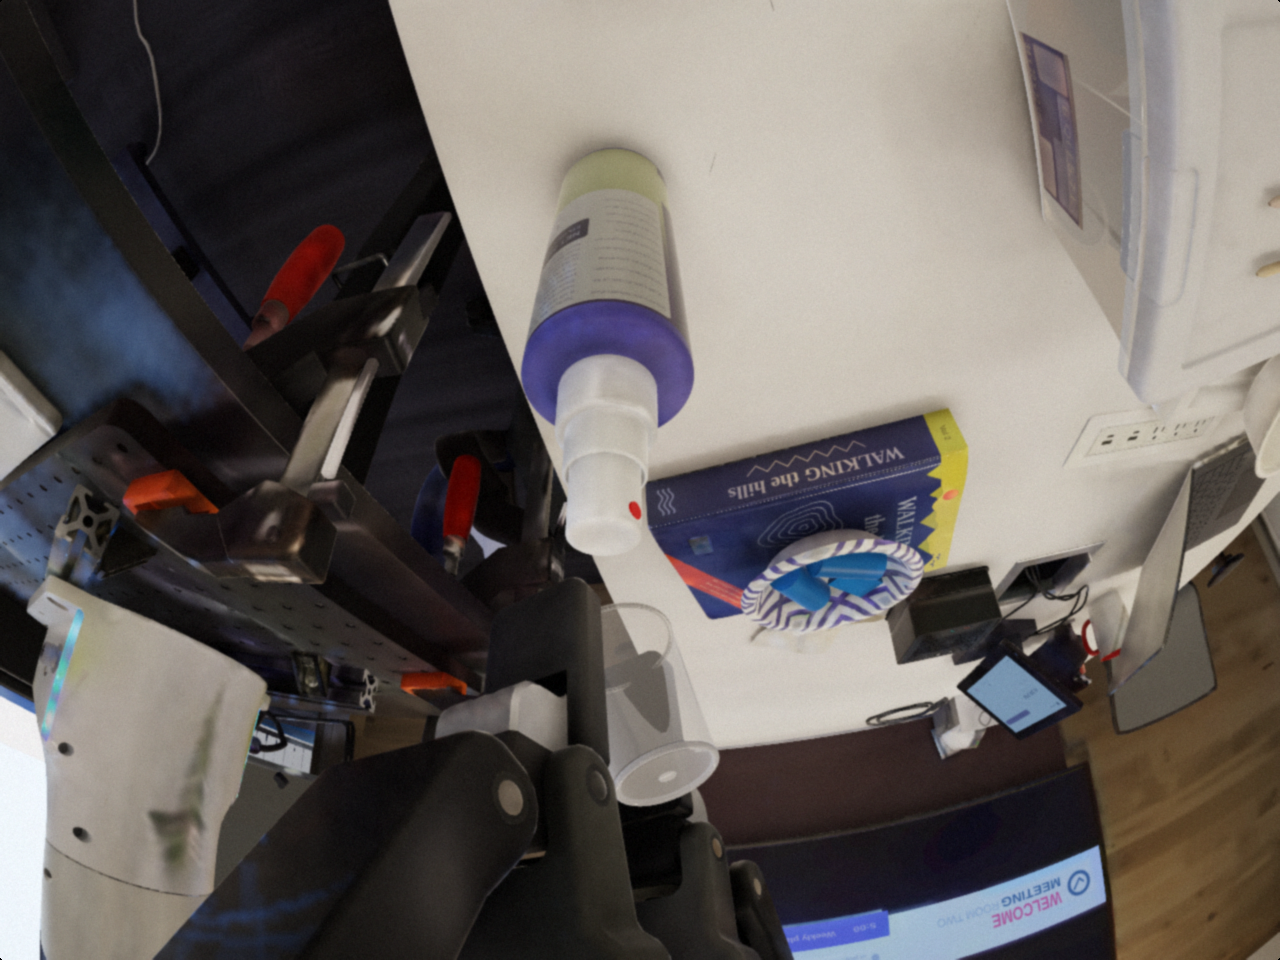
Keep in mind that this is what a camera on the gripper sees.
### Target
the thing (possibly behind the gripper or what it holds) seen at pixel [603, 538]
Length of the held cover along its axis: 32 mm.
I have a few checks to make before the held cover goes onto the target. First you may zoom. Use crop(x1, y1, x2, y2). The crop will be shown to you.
crop(510, 410, 920, 820)
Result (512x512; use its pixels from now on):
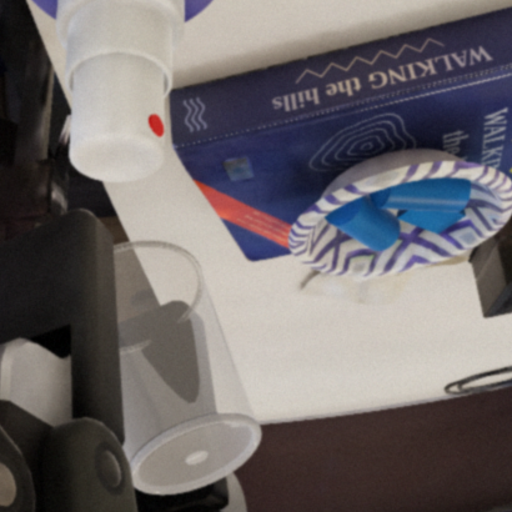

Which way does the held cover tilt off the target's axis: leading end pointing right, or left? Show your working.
Leading end at (128, 299)
30 mm back along its center line: (193, 450)
If it were straight, that would be at (129, 484)
The difference has a component of 60.4 px right
At about 7.14 px/mm, that's 60.4 / 7.14 = 8.5 mm
Its tail end leans asin(8.5 / 30) = 16° that way, so its leading end points left
Answer: Left

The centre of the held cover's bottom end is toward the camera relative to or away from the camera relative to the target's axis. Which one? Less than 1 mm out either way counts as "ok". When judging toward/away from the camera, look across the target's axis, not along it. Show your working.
Leading end at (128, 299), target at (116, 161)
Gap along the axis ≈ 27.4 mm
Pushed straight on, it lands at (128, 155)
Its miss has a component of 5.2 px toward the camera
Scale that way ≈ 2.83 px/mm
Offset = 5.2 / 2.83 = 1.8 mm
Answer: Toward

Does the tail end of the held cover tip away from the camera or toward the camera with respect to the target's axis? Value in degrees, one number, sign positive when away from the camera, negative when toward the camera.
-24
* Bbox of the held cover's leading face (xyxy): [49, 239, 202, 351]
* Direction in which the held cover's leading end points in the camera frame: [-0.32, -0.47, 0.82]
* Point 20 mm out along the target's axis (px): (115, 262)
